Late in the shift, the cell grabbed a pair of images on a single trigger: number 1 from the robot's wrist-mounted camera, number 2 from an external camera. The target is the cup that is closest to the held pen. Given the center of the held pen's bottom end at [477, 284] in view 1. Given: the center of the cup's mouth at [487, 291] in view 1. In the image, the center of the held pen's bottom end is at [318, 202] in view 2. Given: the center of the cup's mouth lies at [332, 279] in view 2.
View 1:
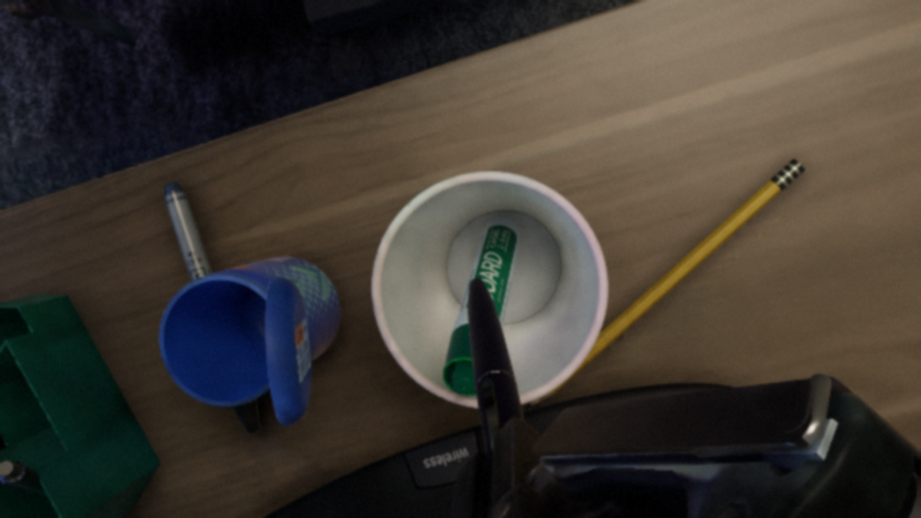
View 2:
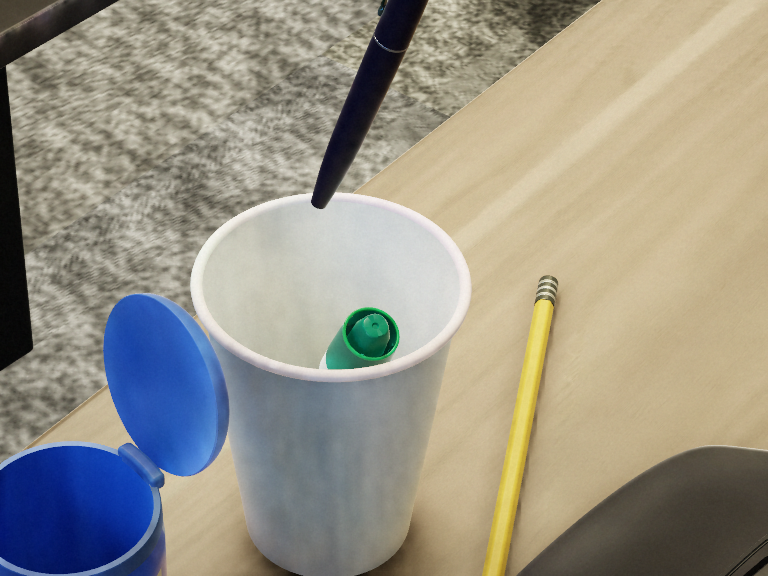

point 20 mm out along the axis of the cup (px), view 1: [483, 299]
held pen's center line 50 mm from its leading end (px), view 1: [489, 352]
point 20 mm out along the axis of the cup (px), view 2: [333, 230]
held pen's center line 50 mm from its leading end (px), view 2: [368, 89]
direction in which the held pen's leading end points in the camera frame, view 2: [-0.31, 0.63, 0.71]
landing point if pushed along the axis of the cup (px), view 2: [317, 271]
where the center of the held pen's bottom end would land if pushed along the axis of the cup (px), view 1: [483, 276]
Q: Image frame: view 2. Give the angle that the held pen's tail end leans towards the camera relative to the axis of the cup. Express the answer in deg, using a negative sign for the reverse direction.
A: 8
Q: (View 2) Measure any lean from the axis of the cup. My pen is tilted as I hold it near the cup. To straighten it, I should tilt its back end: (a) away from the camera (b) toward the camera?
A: a
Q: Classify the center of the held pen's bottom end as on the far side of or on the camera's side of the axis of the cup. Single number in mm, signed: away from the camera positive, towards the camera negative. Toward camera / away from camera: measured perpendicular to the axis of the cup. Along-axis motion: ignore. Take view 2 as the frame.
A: 4
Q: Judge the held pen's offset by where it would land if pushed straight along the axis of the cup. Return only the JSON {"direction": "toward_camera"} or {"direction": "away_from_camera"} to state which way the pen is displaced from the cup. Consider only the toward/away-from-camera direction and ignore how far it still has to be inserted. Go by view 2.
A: {"direction": "away_from_camera"}
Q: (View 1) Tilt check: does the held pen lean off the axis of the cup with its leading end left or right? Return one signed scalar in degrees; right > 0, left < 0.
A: -9
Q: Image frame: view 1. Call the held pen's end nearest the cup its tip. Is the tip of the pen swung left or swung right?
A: It's swung left.
